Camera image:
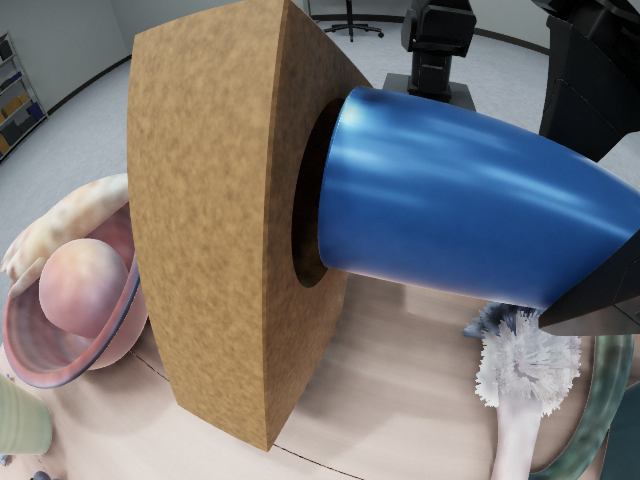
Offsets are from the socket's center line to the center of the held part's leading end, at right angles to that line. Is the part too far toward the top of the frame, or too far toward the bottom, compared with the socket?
Too far toward the top
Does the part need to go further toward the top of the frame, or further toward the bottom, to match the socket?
Further toward the bottom
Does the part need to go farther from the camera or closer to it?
Closer to the camera, by 3 mm.
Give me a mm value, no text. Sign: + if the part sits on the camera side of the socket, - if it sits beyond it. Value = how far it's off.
-3
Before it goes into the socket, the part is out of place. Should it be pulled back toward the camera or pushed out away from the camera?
Pulled back
